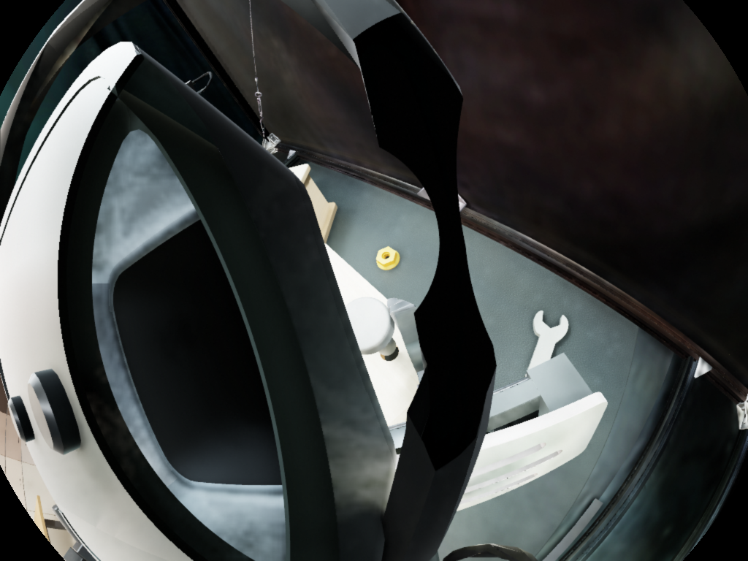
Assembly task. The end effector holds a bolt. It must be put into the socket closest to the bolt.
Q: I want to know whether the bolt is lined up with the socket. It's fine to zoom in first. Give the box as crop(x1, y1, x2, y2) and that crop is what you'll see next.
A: crop(320, 300, 420, 400)
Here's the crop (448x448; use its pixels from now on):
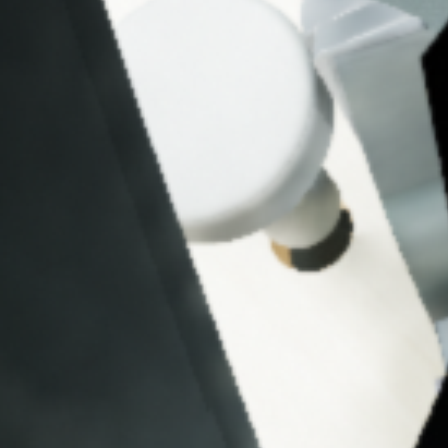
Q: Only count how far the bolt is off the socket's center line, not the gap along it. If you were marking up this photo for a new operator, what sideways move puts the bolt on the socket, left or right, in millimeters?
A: Left, 2.7 mm
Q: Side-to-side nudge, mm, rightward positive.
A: -2.7 mm
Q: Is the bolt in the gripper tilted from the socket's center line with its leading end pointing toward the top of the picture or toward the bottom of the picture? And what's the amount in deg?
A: 1 degree up
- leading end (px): (300,206)
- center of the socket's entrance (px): (310,230)
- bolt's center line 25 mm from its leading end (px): (256,165)
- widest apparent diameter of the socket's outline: 87 px
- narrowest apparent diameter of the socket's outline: 80 px
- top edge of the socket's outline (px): (309,188)
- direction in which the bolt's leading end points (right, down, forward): [0.30, 0.45, 0.84]
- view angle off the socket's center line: 22 degrees
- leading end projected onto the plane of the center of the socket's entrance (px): (325,230)
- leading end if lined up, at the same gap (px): (284,207)
